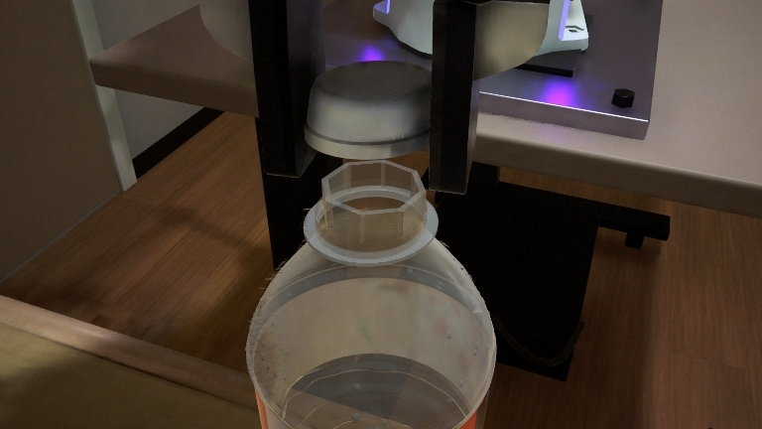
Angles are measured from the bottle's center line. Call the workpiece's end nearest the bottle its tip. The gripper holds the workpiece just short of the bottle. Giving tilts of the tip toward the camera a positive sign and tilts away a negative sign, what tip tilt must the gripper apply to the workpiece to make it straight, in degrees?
-4.3°
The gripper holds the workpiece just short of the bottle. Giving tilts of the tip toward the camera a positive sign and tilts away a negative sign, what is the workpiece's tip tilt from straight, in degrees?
+4.3°
